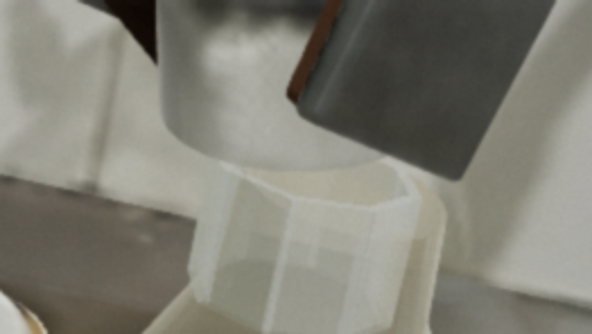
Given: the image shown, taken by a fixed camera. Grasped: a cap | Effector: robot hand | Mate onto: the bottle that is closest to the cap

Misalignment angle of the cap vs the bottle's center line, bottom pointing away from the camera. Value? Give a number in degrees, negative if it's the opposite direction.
11
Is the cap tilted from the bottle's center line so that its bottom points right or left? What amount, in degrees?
11 degrees right
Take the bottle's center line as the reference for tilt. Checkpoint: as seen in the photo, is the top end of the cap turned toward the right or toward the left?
left
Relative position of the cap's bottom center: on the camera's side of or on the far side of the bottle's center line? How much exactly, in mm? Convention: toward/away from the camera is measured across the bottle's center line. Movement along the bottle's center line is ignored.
0 mm
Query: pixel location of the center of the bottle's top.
(318, 168)
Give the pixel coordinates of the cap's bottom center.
(294, 107)
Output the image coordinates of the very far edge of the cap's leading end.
(304, 48)
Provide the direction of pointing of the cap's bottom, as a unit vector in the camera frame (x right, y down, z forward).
[-0.05, 0.81, 0.58]
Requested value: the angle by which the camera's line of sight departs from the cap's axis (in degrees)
63
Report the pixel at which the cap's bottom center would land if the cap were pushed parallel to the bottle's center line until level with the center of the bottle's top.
(282, 159)
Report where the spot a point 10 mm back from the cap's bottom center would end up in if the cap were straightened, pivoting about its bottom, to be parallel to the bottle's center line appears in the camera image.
(313, 21)
